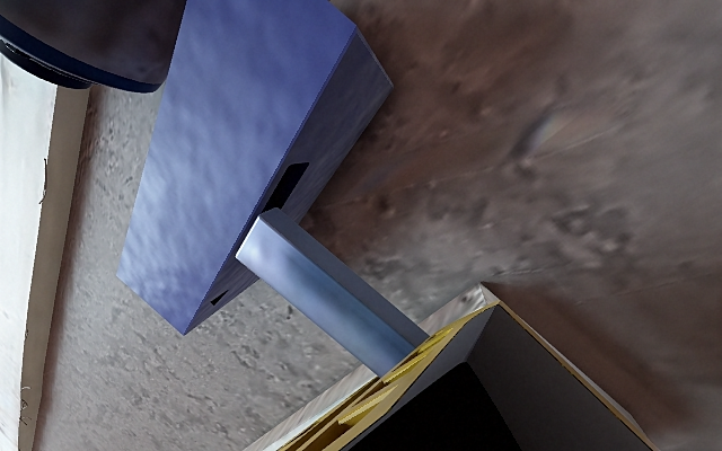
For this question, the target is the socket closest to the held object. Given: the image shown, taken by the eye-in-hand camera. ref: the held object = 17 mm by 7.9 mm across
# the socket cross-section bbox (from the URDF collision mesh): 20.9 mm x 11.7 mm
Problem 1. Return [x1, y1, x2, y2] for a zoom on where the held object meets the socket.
[100, 100, 440, 440]
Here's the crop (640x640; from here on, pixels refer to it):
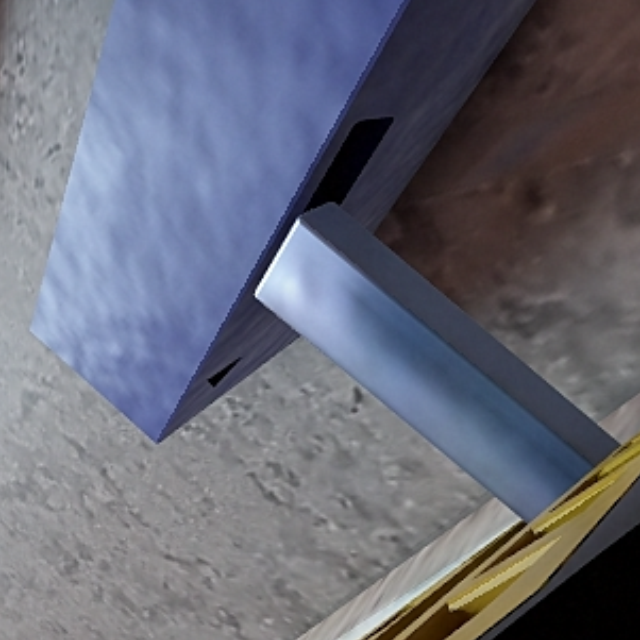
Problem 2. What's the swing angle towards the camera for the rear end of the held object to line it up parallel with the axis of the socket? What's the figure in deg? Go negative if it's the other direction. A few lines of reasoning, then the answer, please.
If it were straight, the held object would be seen about 72° from end-on
It's seen about 74° from end-on
Its rear end leans 74 - 72 = 2° further from the camera, so its leading end points nearer to the camera
=> 2
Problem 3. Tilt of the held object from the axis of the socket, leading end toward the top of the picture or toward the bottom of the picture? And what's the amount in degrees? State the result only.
Down, 1 degree
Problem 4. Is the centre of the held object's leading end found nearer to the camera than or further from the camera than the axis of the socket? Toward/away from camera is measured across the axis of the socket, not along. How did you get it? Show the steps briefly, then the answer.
Leading end at (291, 247), socket at (346, 169)
Gap along the axis ≈ 4.3 mm
Pushed straight in, it lands at (268, 227)
Its miss has a component of 13.4 px nearer to the camera
Scale that way ≈ 2.46 px/mm
Offset = 13.4 / 2.46 = 5.4 mm
=> Nearer
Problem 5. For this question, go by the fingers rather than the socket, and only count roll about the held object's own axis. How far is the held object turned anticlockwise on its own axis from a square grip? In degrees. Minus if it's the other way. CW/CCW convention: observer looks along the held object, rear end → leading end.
1
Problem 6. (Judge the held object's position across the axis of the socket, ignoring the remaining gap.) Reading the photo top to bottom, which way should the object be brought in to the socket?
Toward the top
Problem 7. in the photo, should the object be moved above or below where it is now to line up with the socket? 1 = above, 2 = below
1
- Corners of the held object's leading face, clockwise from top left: (296, 213), (333, 197), (287, 273), (249, 296)
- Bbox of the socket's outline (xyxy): [295, 116, 396, 224]
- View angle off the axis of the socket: 70 degrees
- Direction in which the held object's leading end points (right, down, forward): [-0.76, -0.65, -0.02]
